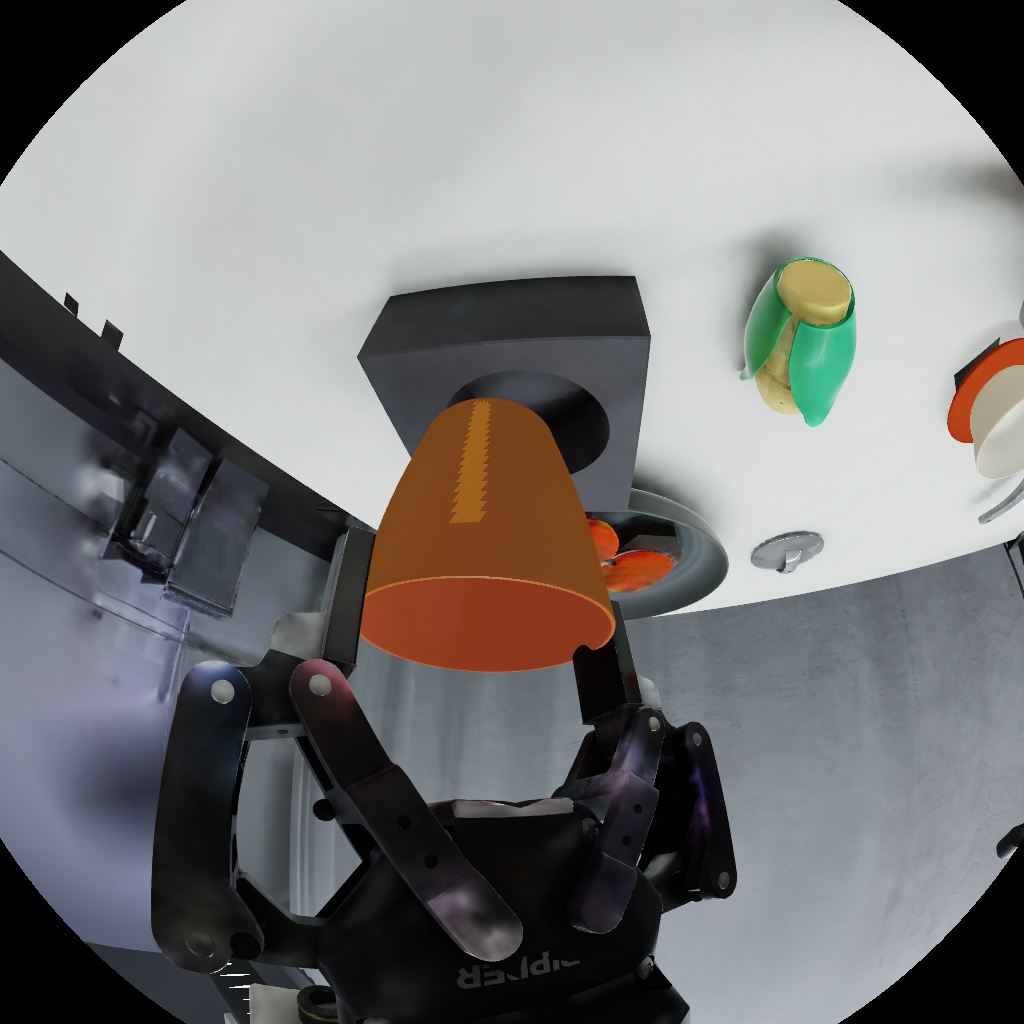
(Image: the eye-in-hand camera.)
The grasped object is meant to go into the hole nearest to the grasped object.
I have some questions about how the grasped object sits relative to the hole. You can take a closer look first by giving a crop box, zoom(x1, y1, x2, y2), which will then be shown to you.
zoom(320, 230, 780, 690)
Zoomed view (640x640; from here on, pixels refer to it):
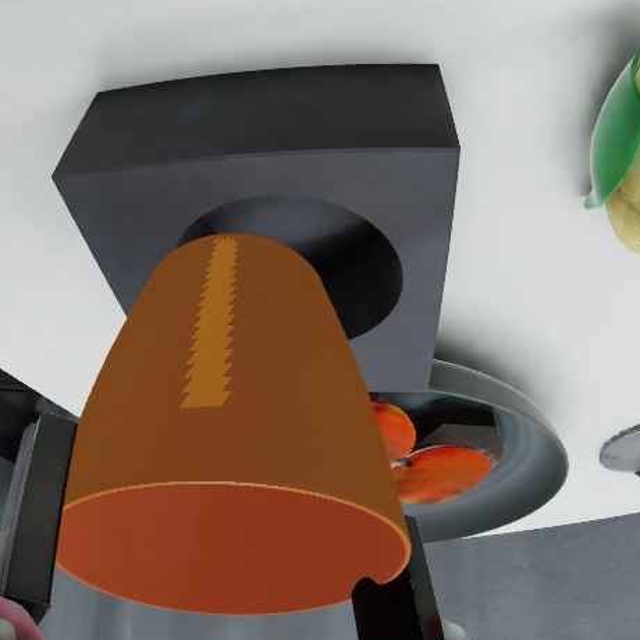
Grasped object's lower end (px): (235, 301)
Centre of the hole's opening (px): (286, 282)
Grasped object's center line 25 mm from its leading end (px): (232, 368)
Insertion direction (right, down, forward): [0.09, -0.87, 0.49]
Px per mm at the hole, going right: 3.4
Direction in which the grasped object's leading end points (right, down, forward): [0.00, -0.80, 0.60]
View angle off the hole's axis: 50 degrees
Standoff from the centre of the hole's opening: 9 mm
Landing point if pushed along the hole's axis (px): (239, 277)

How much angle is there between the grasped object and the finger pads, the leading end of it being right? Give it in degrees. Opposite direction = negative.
0

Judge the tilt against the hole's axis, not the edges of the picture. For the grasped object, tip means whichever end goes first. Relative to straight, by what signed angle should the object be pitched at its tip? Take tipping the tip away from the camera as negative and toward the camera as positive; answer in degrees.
+8°

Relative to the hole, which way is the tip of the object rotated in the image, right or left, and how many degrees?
Left, 5 degrees

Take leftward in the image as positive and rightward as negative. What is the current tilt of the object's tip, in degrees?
5°
